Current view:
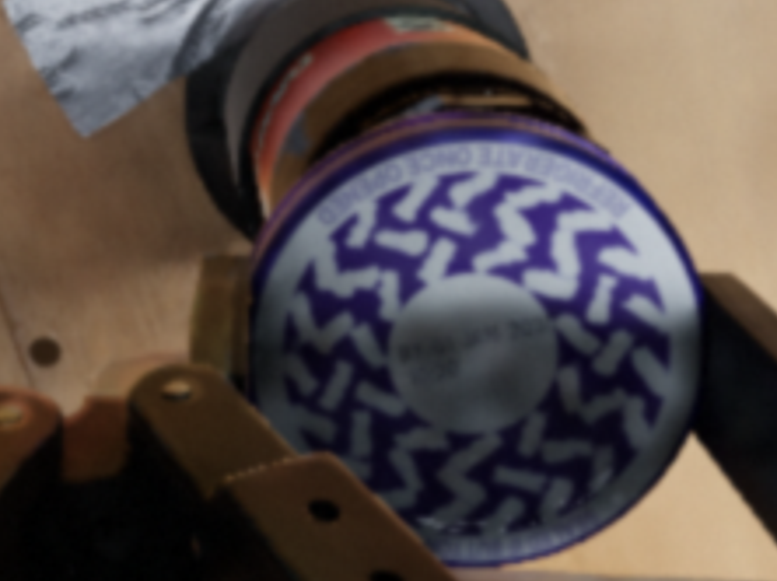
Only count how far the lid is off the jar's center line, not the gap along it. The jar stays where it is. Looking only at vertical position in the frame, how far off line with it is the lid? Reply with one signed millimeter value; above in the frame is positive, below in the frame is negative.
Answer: +2.2 mm
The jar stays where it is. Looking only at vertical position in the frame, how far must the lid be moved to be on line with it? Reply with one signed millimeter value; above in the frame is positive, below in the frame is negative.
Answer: -2.2 mm
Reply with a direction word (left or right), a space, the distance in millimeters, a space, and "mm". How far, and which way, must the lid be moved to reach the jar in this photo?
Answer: right 11.4 mm
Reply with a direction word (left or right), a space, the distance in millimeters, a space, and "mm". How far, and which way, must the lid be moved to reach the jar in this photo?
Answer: right 11.4 mm
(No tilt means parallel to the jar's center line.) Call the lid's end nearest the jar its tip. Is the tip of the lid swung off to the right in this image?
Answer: Yes.
